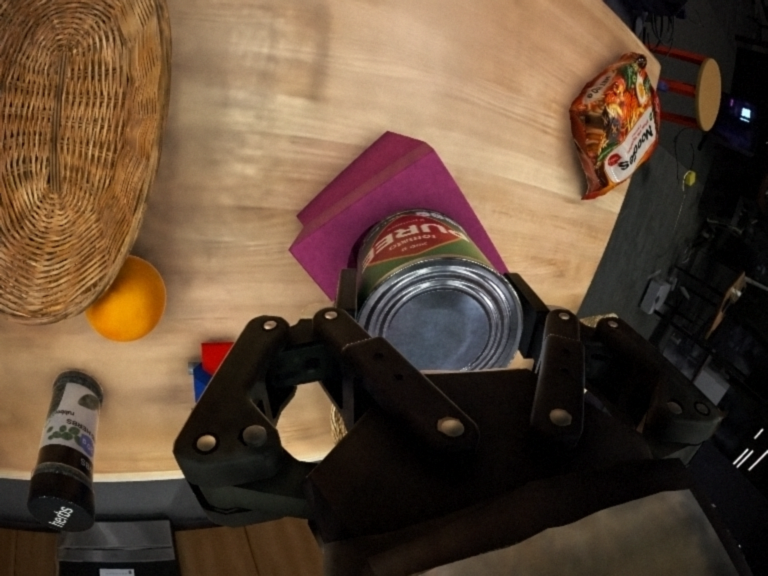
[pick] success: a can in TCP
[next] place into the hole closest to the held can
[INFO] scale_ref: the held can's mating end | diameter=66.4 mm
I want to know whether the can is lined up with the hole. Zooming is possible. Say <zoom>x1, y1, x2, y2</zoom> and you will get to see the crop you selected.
<zoom>240, 90, 520, 370</zoom>
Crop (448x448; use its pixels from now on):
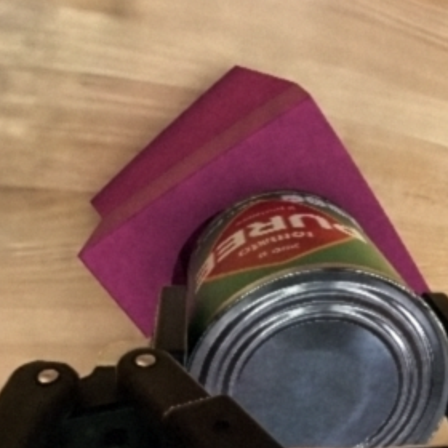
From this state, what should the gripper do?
Tilt the can's back end 4° to the left, pivoting on its leading end. Shift the can 5.4 mm to the left and 4.8 mm away from the viewer. Then push it straight in.
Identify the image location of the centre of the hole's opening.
[268, 292]
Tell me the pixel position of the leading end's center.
[282, 281]
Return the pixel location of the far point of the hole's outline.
[280, 374]
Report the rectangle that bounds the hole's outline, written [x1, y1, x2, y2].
[171, 198, 365, 375]
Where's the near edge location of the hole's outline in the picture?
[254, 199]
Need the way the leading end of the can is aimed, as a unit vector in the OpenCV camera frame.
[-0.05, -0.42, 0.91]
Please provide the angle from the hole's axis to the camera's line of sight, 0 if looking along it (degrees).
25°
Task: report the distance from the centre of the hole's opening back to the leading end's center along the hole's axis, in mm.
2.7 mm
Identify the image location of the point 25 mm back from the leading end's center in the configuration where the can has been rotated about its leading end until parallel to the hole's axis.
[287, 313]
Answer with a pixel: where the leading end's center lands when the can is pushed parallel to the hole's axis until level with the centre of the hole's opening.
[282, 278]
